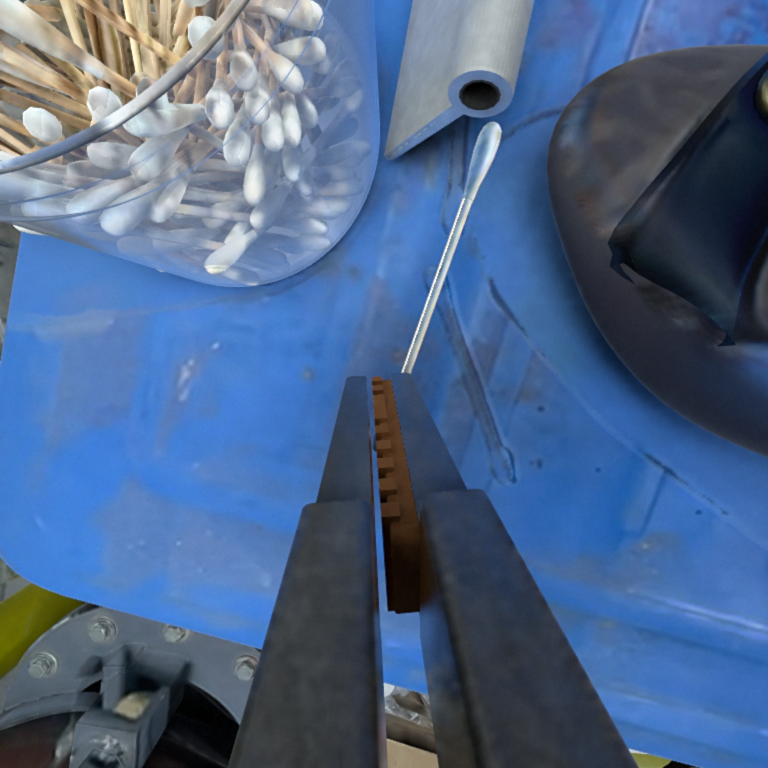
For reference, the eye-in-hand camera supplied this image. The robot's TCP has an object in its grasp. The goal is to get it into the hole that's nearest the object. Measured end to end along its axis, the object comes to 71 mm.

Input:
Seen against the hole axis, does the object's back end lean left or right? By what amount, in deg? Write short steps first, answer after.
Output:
Leading end at (494, 124)
50 mm back along its center line: (409, 362)
If it were straight, that would be at (440, 371)
The difference has a component of 31.9 px left
At about 4.67 px/mm, that's 31.9 / 4.67 = 6.8 mm
Its back end leans asin(6.8 / 50) = 8° that way, so its leading end points right
=> 8° left

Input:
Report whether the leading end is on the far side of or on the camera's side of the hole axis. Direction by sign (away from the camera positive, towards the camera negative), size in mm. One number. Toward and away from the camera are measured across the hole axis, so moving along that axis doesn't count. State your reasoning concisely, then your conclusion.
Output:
Leading end at (494, 124), hole at (479, 95)
Gap along the axis ≈ 5.9 mm
Pushed straight in, it lands at (501, 92)
Its miss has a component of 5.4 px towards the camera
Scale that way ≈ 3.76 px/mm
Offset = 5.4 / 3.76 = 1.4 mm
=> -1.4
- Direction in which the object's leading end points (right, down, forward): [0.32, -0.94, -0.13]
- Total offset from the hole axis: 4.3 mm
